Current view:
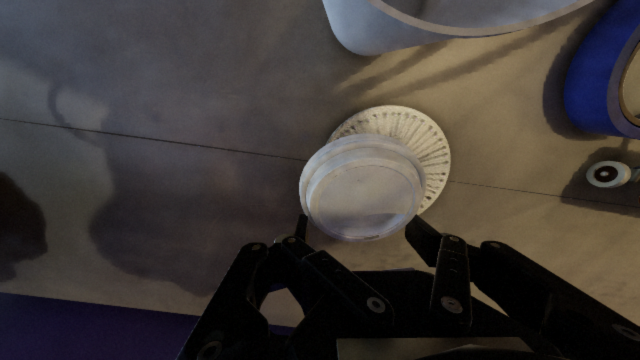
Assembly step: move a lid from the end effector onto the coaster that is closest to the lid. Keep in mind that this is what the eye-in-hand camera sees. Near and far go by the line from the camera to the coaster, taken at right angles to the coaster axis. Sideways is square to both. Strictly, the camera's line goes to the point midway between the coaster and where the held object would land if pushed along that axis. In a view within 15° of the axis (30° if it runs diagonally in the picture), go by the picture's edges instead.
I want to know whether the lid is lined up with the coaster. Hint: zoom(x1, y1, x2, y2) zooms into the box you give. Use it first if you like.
zoom(200, 10, 500, 310)
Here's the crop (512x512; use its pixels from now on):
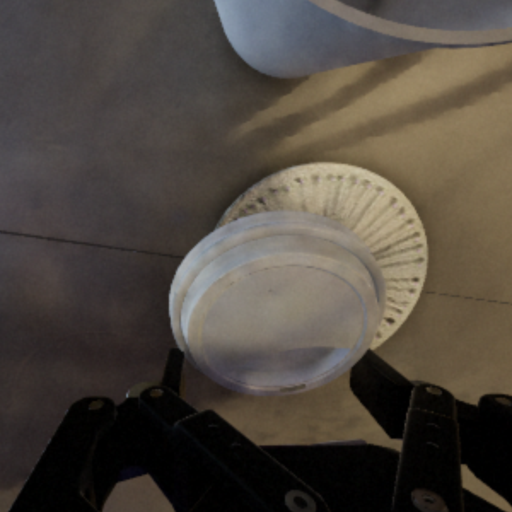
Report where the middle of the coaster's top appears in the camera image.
(313, 281)
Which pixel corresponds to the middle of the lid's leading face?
(272, 308)
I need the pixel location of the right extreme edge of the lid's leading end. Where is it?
(377, 263)
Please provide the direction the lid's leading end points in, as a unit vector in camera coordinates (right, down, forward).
[0.00, -0.58, 0.82]
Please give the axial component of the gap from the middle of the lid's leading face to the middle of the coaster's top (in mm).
15.7
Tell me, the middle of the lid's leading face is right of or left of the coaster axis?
Left
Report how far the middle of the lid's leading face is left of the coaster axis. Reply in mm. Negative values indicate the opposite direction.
21.7
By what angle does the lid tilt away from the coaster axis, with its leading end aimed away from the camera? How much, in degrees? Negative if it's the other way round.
-12
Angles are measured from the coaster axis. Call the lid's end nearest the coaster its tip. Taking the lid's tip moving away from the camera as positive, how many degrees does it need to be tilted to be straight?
12°
